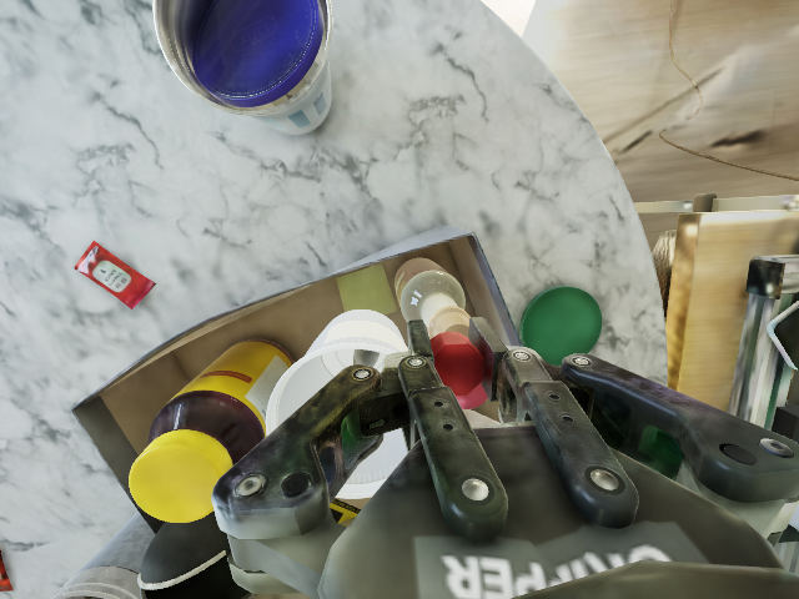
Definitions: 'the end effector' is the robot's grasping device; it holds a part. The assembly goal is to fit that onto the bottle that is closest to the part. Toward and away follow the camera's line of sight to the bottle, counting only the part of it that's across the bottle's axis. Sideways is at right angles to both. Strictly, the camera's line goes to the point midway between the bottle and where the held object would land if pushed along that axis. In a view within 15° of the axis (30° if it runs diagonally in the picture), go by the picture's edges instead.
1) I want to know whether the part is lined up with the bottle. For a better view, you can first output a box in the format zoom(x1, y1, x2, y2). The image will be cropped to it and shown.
zoom(360, 280, 490, 410)
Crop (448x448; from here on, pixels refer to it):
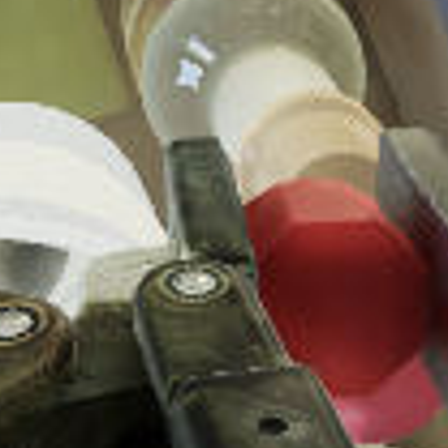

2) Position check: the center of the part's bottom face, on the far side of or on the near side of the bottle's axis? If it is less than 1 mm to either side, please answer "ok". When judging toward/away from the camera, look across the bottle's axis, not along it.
near side

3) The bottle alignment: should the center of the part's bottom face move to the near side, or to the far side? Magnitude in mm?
8 mm to the far side

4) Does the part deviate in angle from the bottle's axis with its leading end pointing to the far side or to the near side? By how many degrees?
1° to the near side

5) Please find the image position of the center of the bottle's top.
[340, 206]

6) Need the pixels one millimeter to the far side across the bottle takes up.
6.1

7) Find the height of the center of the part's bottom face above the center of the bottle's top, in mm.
29

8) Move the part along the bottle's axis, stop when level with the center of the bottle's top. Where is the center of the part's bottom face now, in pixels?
[271, 194]
